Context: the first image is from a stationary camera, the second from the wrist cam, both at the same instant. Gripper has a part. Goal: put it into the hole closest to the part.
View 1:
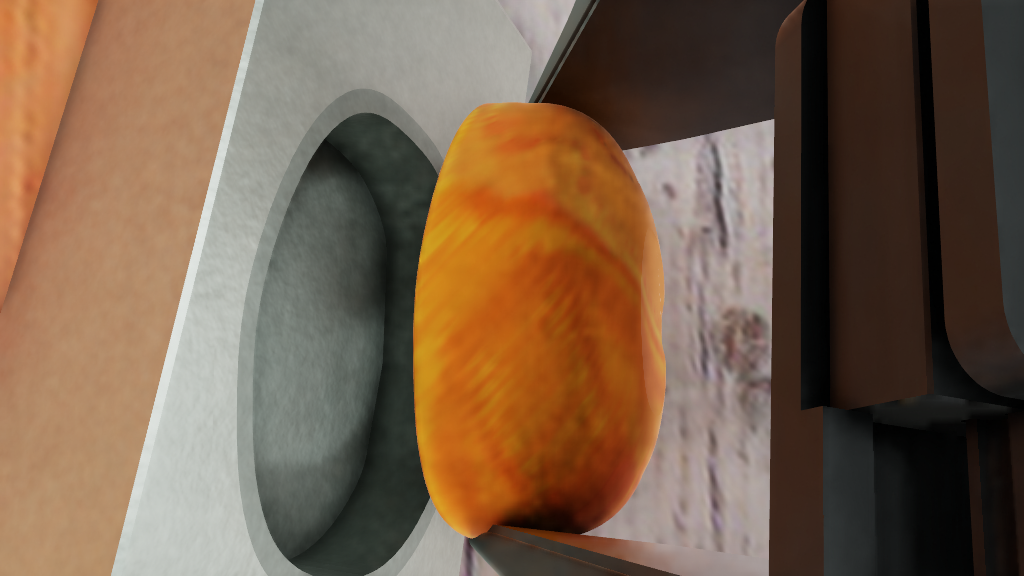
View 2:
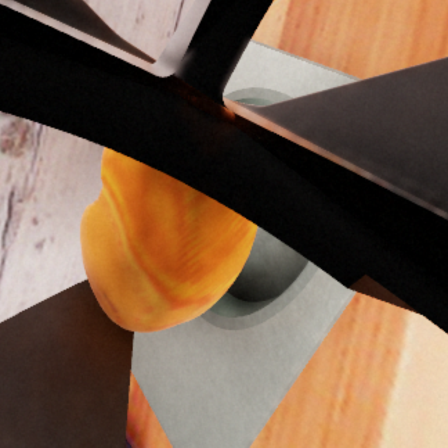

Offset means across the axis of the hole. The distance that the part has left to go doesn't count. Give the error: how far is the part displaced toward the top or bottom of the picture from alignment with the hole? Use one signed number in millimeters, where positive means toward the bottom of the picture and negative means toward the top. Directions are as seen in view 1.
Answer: -4.1 mm
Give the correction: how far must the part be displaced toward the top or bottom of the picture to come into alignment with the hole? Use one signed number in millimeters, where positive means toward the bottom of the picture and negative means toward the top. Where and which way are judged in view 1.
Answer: +4.1 mm
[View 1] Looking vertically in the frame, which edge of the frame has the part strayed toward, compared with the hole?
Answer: The top edge
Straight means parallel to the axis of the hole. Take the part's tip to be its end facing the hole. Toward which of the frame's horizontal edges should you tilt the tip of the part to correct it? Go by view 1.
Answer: Toward the top edge
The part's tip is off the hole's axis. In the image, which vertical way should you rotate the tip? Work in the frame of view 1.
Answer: Up
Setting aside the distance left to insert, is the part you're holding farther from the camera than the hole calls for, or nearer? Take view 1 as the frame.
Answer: Farther
